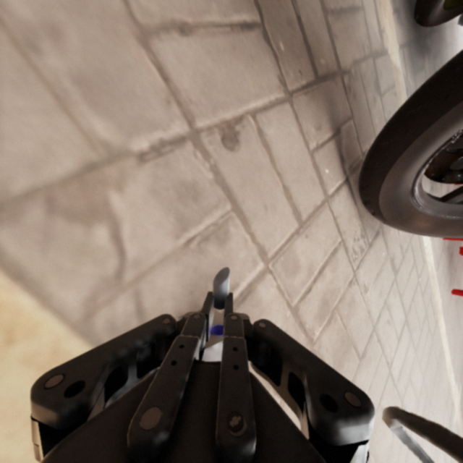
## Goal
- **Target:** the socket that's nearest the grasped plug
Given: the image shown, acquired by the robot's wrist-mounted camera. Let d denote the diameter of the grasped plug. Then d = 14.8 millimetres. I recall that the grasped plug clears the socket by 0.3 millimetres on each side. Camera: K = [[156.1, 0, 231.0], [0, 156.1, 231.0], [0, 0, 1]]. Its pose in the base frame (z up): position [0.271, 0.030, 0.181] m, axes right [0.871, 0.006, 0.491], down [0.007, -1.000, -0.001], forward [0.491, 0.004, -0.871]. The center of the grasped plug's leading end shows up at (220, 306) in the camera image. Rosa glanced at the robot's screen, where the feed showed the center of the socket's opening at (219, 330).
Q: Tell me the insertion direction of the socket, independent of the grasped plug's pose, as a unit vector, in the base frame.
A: [-0.04, -1.00, 0.00]
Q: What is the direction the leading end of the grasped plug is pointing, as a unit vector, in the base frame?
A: [0.04, -0.99, -0.16]
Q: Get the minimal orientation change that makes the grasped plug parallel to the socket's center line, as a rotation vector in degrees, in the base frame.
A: [-9, 0, -5]
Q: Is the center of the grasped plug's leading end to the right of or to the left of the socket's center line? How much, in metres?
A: left, 0.0005 m
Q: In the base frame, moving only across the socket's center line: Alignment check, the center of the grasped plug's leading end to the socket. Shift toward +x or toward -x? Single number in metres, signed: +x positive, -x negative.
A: 0.0011
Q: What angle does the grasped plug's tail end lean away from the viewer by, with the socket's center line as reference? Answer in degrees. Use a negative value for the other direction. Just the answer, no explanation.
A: -10
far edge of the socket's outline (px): (219, 325)
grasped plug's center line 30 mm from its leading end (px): (221, 275)
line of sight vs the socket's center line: 59°
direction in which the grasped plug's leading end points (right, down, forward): [-0.05, 0.99, 0.16]
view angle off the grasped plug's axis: 55°
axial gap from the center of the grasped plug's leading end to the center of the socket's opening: 0.0231 m
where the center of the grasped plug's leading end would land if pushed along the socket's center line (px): (218, 331)
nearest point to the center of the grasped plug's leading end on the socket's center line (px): (220, 305)
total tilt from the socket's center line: 10°
